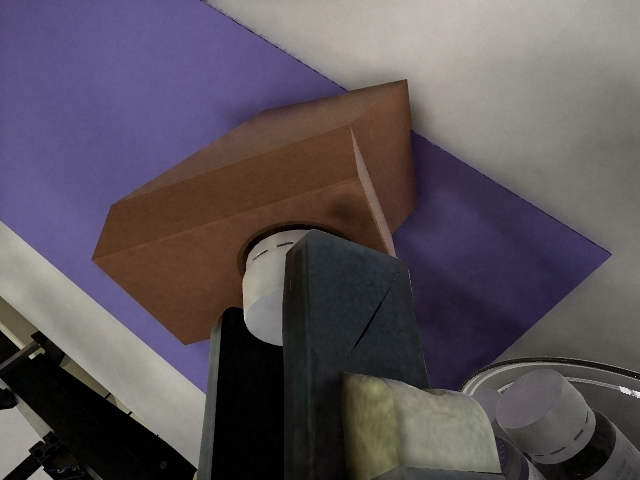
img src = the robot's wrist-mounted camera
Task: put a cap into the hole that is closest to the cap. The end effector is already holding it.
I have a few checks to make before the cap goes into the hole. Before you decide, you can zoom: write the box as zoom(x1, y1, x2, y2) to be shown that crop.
zoom(190, 140, 390, 340)
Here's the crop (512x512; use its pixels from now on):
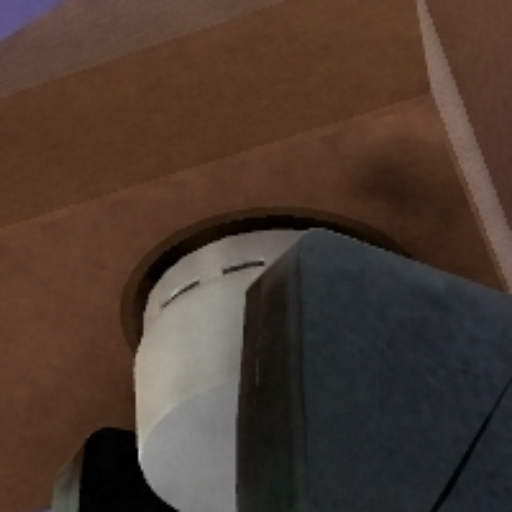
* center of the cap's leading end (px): (274, 316)
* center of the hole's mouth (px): (276, 318)
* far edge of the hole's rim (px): (278, 405)
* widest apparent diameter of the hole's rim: 287 px
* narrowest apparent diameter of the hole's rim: 188 px
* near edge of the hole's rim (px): (274, 215)
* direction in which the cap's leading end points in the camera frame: [-0.09, -0.74, 0.66]
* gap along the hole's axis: 1 mm
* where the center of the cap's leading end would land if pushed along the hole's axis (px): (273, 305)
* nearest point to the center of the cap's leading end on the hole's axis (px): (277, 329)
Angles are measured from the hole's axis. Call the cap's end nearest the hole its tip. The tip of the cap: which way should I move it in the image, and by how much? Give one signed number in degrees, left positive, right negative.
-2°
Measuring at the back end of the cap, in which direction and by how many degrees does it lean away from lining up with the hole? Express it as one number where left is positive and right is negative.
-2°
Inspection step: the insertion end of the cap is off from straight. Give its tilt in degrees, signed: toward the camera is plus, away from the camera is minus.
2°
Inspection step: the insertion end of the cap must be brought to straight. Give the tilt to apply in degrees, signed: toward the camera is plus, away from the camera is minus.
-2°
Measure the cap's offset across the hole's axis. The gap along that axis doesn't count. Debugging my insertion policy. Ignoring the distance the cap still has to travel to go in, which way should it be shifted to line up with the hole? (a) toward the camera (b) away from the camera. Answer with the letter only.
b
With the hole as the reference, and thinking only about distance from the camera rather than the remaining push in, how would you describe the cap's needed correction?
Further from the camera
